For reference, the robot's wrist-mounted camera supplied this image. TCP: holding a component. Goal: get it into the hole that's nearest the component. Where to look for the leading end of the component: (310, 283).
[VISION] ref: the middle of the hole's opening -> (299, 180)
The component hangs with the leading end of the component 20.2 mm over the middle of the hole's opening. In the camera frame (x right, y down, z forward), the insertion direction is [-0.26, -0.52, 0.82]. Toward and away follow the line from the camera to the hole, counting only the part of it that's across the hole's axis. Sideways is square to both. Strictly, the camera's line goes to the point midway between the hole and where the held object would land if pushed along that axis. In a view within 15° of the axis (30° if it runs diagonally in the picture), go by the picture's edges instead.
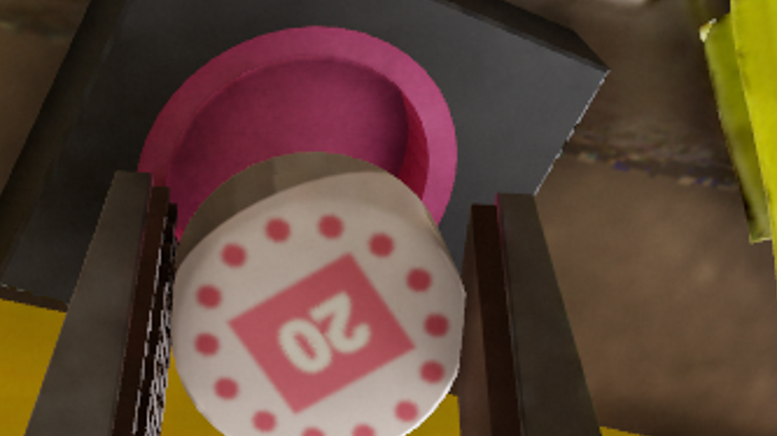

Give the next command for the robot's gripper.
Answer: Tilt the component's back end 5° right and 13° farther from the camera, pivoting on its leading end. Move the component 5 mm right and 2 mm closer to the camera. Then slide it straight in.
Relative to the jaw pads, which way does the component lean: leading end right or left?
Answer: Left
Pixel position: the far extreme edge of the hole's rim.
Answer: (349, 279)
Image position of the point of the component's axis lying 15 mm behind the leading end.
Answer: (321, 332)
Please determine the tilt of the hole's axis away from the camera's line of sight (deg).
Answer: 32°
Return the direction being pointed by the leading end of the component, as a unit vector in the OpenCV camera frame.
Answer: [-0.09, -0.38, 0.92]
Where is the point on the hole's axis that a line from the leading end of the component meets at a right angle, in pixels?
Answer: (339, 256)
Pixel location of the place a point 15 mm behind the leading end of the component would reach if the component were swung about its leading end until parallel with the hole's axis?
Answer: (342, 348)
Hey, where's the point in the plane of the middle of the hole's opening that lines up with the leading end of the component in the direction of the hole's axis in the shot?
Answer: (272, 206)
